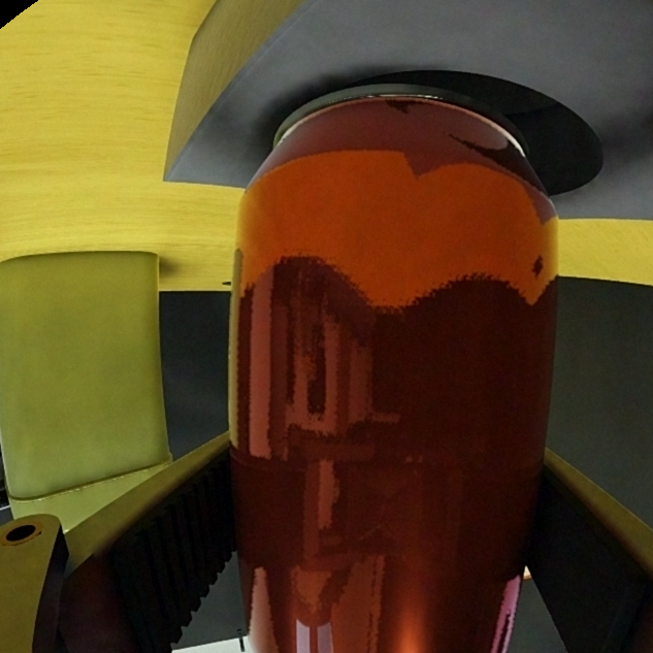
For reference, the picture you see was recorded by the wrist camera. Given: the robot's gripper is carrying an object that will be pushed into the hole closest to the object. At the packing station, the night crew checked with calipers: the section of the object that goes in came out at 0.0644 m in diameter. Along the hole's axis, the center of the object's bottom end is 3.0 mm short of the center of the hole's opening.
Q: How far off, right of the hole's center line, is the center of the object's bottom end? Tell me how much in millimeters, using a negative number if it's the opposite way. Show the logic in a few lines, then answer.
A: Leading end at (401,153), hole at (448,152)
Gap along the axis ≈ 3.0 mm
Pushed straight in, it lands at (402,142)
Its miss has a component of 47.2 px left
Scale that way ≈ 4.63 px/mm
Offset = 47.2 / 4.63 = 10.2 mm
Answer: -10.2
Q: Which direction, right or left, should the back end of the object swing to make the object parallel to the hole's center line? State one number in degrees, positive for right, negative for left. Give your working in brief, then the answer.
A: Leading end at (401,153)
50 mm back along its center line: (390,374)
If it were straight, that would be at (386,373)
The difference has a component of 5.1 px right
At about 4.8 px/mm, that's 5.1 / 4.8 = 1.1 mm
Its back end leans asin(1.1 / 50) = 1° that way, so its leading end points left
Answer: -1
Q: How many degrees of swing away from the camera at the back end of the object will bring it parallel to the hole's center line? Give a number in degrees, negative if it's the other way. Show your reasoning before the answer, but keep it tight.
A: If it were straight, the object would be seen about 65° from end-on
It's seen about 61° from end-on
Its back end leans 65 - 61 = 4° toward the camera, so its leading end points away from the camera
Answer: 4
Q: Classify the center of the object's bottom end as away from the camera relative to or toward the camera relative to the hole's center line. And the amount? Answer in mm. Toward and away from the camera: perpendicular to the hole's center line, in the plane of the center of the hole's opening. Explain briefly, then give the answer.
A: Leading end at (401,153), hole at (448,152)
Gap along the axis ≈ 3.0 mm
Pushed straight in, it lands at (402,142)
Its miss has a component of 7.1 px toward the camera
Scale that way ≈ 1.81 px/mm
Offset = 7.1 / 1.81 = 3.9 mm
Answer: 3.9 mm toward
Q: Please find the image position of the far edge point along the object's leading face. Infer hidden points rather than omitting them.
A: (403,198)
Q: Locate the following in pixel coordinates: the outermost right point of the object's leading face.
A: (525,166)
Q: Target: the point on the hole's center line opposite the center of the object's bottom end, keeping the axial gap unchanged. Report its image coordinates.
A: (448,163)
